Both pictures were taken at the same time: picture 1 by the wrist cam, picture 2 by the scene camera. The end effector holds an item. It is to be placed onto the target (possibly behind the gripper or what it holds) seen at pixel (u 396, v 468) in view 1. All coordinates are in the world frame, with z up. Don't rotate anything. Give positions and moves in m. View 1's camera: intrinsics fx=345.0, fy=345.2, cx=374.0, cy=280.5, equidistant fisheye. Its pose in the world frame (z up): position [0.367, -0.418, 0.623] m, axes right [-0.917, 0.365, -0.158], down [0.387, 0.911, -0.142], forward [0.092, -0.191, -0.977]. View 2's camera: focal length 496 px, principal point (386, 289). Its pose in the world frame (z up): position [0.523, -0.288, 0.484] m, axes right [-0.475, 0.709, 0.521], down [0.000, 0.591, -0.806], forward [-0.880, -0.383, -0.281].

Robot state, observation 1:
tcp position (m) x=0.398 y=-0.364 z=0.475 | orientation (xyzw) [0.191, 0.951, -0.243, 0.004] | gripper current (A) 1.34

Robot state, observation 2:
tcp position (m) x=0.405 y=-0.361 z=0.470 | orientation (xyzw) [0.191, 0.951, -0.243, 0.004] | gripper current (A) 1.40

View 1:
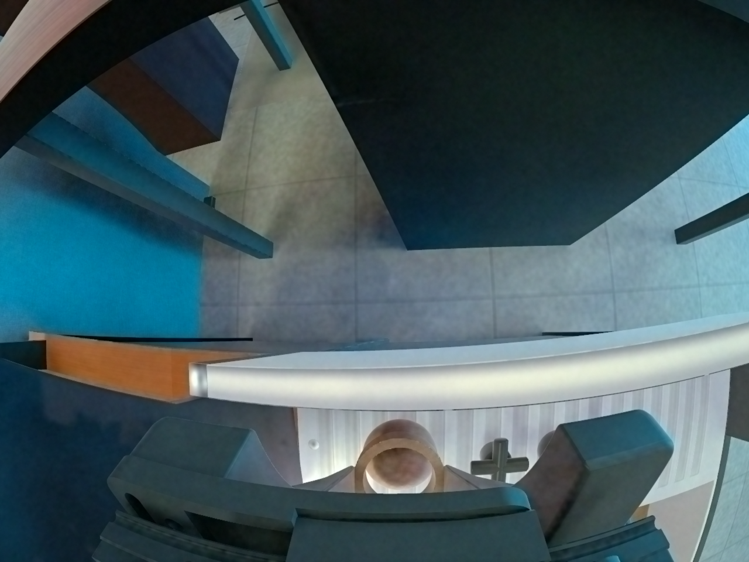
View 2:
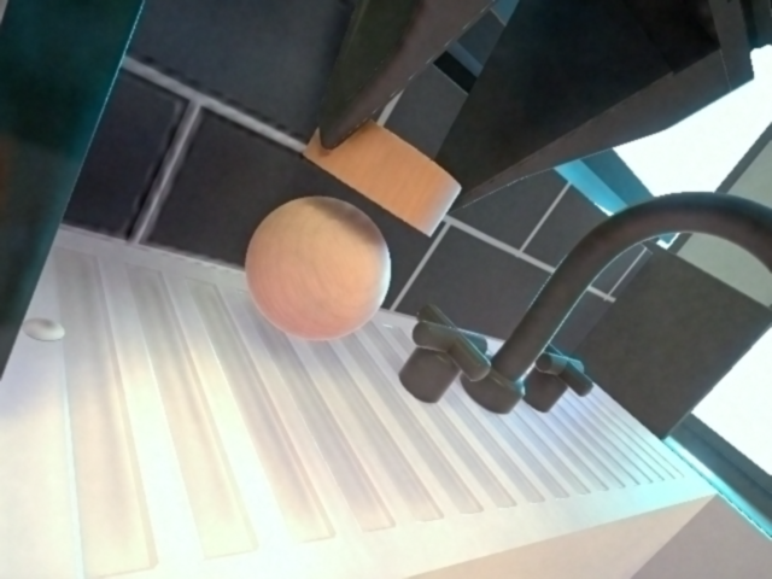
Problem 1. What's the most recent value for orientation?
[0.191, 0.951, -0.243, 0.004]
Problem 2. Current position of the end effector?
x=0.405 y=-0.361 z=0.470
